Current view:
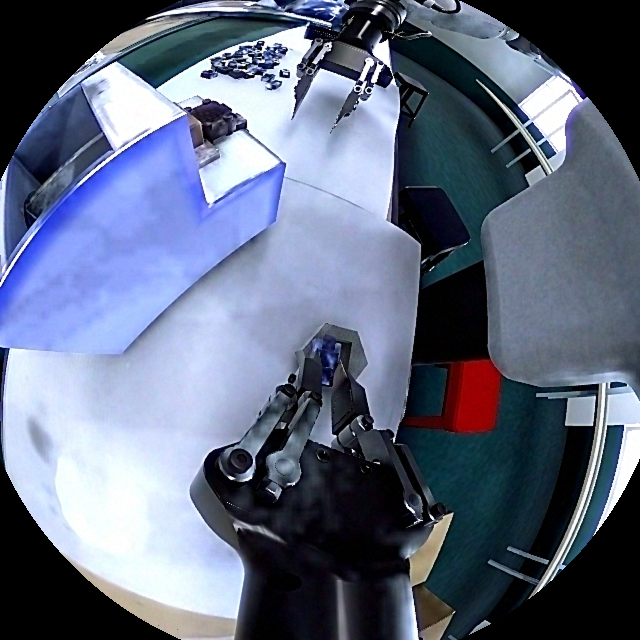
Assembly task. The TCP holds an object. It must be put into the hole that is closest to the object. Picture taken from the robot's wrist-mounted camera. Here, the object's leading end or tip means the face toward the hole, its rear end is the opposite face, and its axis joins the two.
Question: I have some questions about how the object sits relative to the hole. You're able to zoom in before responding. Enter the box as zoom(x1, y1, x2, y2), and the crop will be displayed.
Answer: zoom(270, 310, 380, 420)
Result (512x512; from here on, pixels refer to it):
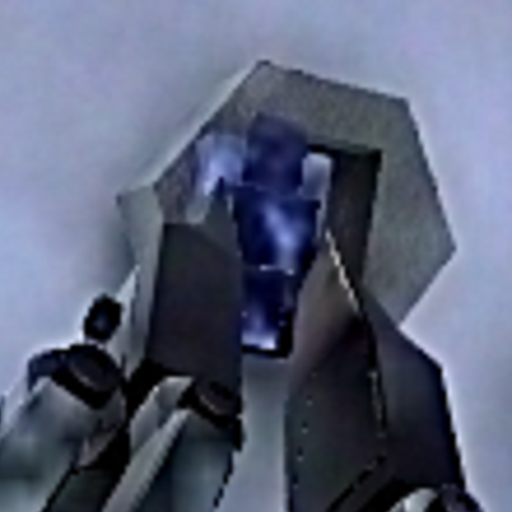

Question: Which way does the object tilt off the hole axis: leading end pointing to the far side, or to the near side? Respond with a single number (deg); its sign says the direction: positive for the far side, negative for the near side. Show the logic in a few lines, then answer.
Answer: Leading end at (241, 233)
10 mm back along its center line: (264, 230)
If it were straight, that would be at (263, 230)
The difference has a component of 0.6 px to the far side
At about 6.43 px/mm, that's 0.6 / 6.43 = 0.1 mm
Its rear end leans asin(0.1 / 10) = 1° that way, so its leading end points to the near side
Answer: -1

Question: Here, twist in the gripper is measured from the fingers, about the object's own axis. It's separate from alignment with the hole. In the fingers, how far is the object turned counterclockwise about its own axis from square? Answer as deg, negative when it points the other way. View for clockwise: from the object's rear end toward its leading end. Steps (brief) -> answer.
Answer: Across its leading end, its midline runs from (228, 315) to (255, 151)
Square in the fingers, that would run from (206, 308) to (276, 160)
So it's rolled about 17° counterclockwise
Answer: 17

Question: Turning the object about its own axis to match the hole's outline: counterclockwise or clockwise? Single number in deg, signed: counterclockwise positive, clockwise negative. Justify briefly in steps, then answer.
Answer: Across its leading end, its midline runs from (228, 315) to (255, 151)
Matched to the hole, that would run from (227, 315) to (256, 152)
So it's rolled about 1° counterclockwise
Answer: -1

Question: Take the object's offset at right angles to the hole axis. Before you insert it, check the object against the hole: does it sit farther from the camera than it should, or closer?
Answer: Closer

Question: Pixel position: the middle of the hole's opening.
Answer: (314, 219)

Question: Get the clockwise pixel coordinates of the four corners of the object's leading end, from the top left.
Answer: (197, 139), (310, 163), (285, 325), (169, 305)

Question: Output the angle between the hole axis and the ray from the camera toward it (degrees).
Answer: 22°

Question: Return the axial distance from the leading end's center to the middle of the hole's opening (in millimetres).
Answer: 0.4 mm

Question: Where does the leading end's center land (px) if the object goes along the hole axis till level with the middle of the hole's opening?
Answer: (241, 233)
